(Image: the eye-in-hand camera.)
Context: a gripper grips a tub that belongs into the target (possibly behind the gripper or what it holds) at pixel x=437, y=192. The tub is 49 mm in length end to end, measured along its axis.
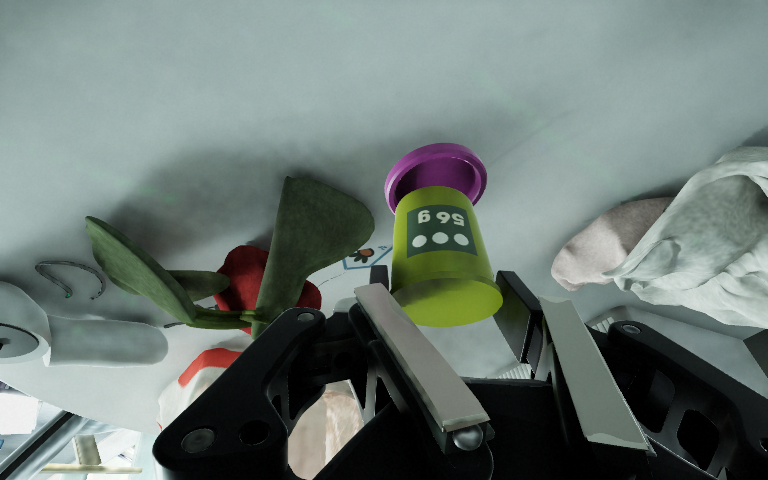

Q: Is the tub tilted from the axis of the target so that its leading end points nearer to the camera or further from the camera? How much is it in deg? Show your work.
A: Leading end at [433, 211]
30 mm back along its center line: [437, 264]
If it were straight, that would be at [448, 261]
The difference has a component of 1.1 px further from the camera
At about 1.27 px/mm, that's 1.1 / 1.27 = 0.9 mm
Its tail end leans asin(0.9 / 30) = 2° that way, so its leading end points nearer to the camera
Answer: nearer, 2°
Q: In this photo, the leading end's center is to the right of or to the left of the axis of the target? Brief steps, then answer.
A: Leading end at [433, 211], target at [437, 192]
Gap along the axis ≈ 8.5 mm
Pushed straight in, it lands at [430, 198]
Its miss has a component of 8.8 px to the left
Scale that way ≈ 2.06 px/mm
Offset = 8.8 / 2.06 = 4.3 mm
Answer: left
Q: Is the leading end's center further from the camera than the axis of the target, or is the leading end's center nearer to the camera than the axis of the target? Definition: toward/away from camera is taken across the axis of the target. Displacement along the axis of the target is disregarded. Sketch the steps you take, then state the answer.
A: Leading end at [433, 211], target at [437, 192]
Gap along the axis ≈ 8.5 mm
Pushed straight in, it lands at [430, 198]
Its miss has a component of 3.5 px further from the camera
Scale that way ≈ 1.39 px/mm
Offset = 3.5 / 1.39 = 2.5 mm
Answer: further
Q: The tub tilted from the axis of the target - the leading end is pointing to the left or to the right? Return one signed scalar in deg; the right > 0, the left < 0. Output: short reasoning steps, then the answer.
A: Leading end at [433, 211]
30 mm back along its center line: [437, 264]
If it were straight, that would be at [448, 261]
The difference has a component of 12.2 px to the left
At about 2.31 px/mm, that's 12.2 / 2.31 = 5.3 mm
Its tail end leans asin(5.3 / 30) = 10° that way, so its leading end points to the right
Answer: 10
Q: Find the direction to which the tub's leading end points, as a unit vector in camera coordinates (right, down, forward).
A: [0.02, -0.83, 0.56]
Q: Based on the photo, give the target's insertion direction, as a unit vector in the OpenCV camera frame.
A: [-0.14, -0.77, 0.62]
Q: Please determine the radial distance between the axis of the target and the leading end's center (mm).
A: 5.0 mm
